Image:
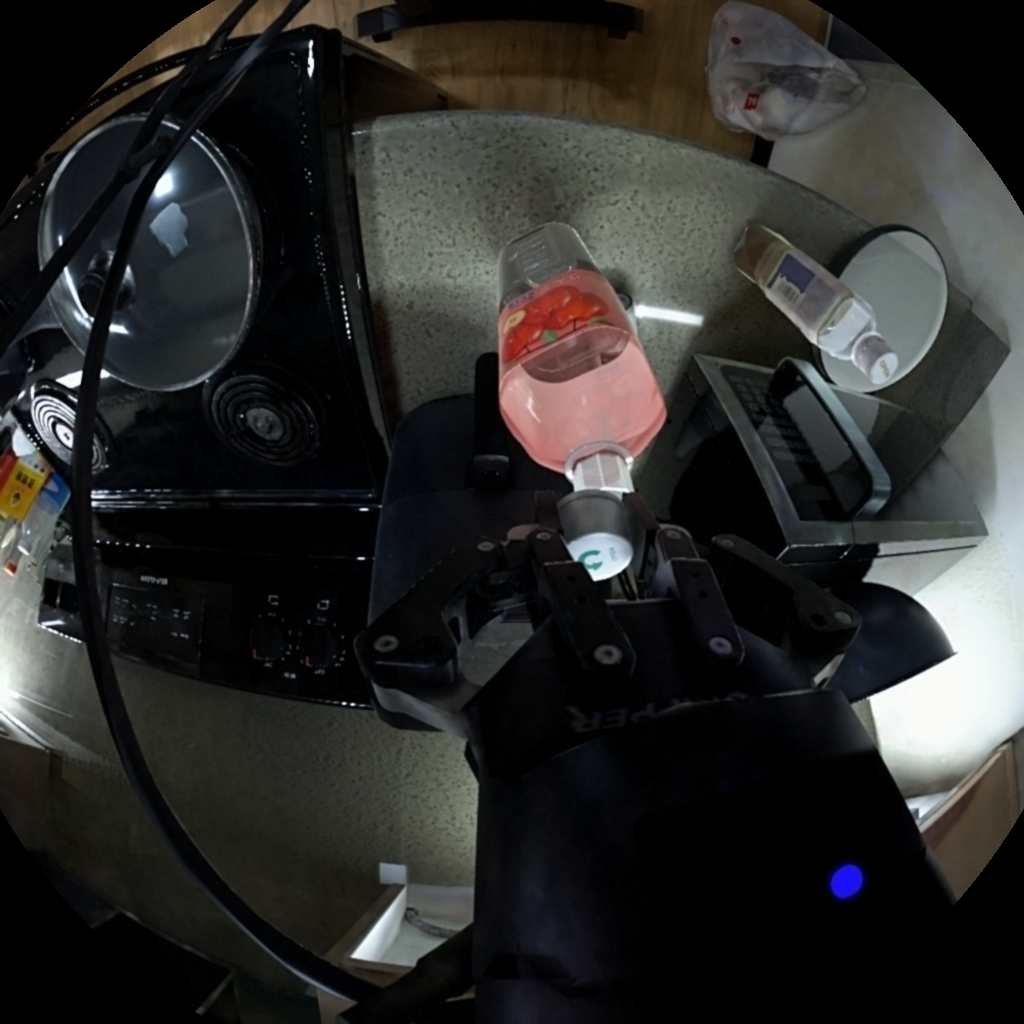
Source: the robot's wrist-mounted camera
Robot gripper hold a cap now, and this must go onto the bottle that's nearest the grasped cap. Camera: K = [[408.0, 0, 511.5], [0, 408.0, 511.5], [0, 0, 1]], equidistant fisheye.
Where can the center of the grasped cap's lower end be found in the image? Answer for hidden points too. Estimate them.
x=588, y=515
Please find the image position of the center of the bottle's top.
x=606, y=505
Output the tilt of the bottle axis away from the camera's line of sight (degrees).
55
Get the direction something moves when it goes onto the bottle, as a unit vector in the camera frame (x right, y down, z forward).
[-0.02, -0.81, 0.58]
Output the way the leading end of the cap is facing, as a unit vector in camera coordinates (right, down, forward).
[0.00, -0.71, 0.71]
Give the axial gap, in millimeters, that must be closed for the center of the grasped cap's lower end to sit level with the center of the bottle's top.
5.9 mm
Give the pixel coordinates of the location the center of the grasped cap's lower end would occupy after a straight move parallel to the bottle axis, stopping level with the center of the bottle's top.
x=586, y=504
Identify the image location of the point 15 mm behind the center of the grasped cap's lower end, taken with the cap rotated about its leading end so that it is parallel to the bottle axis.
x=592, y=546
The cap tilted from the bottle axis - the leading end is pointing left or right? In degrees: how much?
1° left
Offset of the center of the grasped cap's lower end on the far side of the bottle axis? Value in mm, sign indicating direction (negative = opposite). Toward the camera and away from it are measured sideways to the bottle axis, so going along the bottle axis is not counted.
-3.6
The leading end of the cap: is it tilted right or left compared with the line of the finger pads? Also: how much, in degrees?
0°
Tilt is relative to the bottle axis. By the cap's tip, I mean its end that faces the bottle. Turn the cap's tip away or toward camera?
toward
